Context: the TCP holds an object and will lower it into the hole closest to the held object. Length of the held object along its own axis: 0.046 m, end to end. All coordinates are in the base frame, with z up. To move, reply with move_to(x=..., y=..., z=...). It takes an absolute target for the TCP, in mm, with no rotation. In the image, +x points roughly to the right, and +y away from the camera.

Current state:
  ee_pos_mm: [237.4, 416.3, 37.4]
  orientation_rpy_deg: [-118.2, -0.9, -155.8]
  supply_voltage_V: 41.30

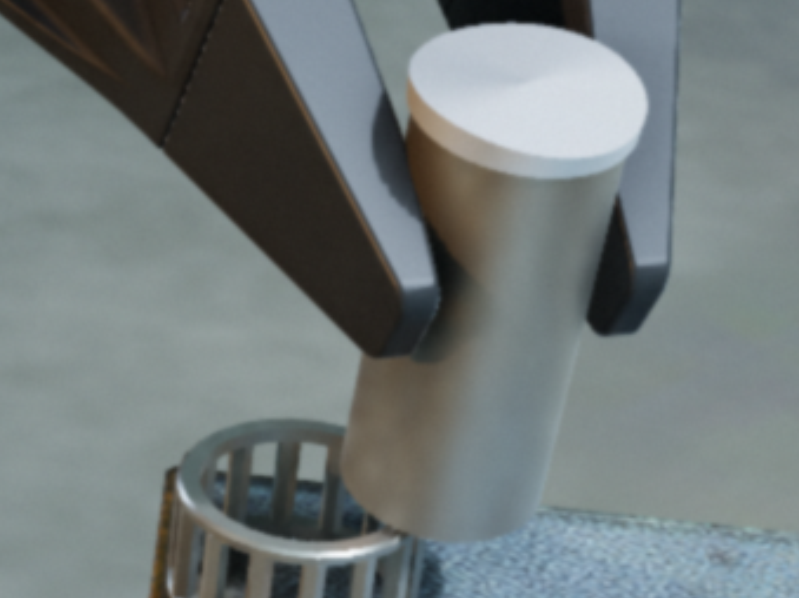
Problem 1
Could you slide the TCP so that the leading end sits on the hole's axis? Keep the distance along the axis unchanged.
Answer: move_to(x=224.4, y=414.8, z=37.4)
